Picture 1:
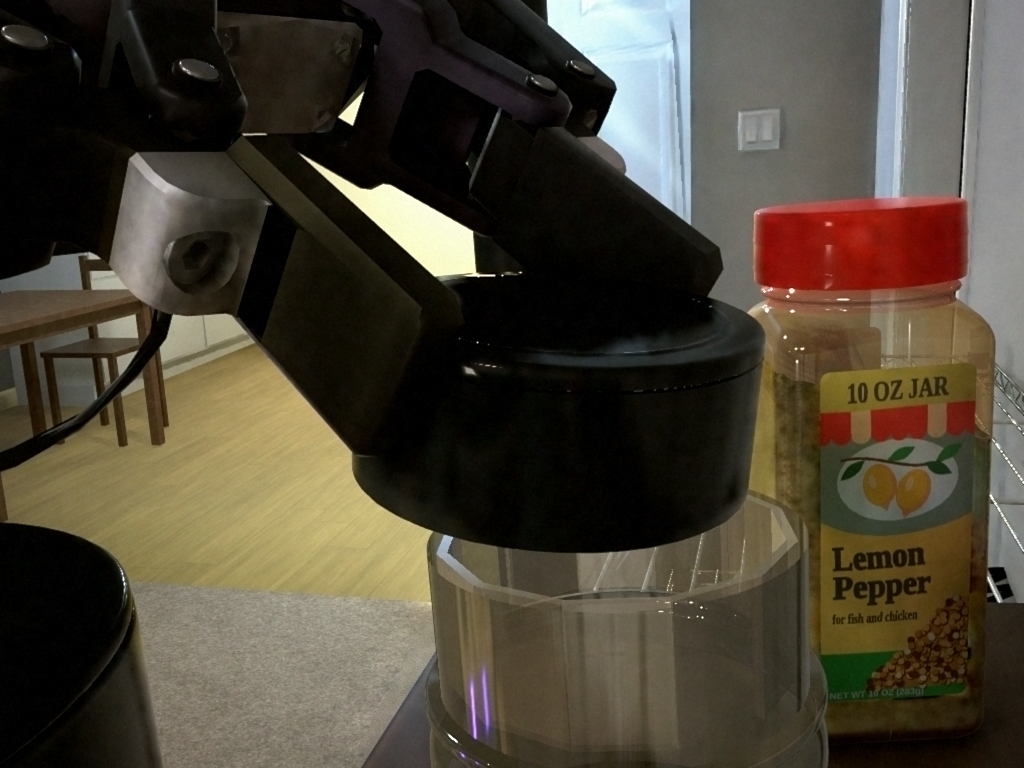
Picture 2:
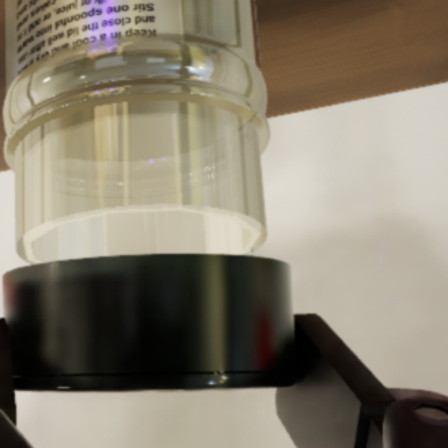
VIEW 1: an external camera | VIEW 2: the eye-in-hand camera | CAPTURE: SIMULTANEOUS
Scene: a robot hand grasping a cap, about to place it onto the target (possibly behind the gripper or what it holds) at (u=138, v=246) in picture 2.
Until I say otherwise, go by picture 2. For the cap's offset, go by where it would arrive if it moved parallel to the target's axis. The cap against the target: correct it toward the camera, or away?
away
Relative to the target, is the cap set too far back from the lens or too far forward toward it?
Too far forward toward the lens, 10 mm.
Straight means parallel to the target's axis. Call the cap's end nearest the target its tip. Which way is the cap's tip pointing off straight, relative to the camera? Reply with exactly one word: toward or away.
toward
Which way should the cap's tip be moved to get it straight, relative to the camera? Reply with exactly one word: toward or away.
away
